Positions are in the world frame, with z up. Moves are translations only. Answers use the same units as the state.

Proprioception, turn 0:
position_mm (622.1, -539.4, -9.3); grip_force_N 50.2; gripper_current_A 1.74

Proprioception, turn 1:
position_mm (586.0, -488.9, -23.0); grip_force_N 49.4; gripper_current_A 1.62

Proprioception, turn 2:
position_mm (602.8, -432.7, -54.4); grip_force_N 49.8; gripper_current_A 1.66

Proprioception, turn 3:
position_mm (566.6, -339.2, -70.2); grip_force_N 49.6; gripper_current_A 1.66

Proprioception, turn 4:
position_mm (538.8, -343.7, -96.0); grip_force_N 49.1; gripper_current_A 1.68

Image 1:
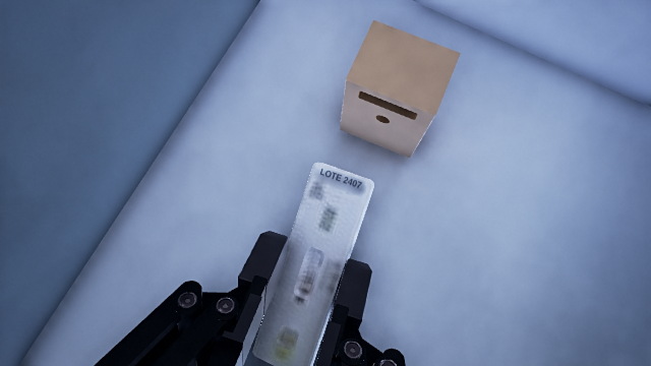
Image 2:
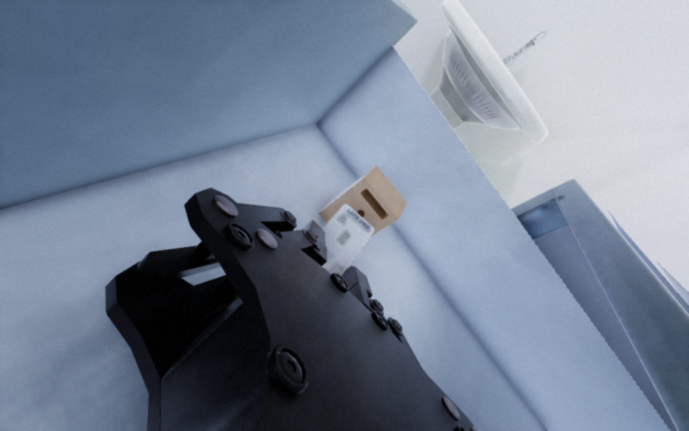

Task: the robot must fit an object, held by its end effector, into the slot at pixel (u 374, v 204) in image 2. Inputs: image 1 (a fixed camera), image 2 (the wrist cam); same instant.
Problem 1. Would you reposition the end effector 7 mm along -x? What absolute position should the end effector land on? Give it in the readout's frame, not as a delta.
(531.8, -343.7, -96.0)
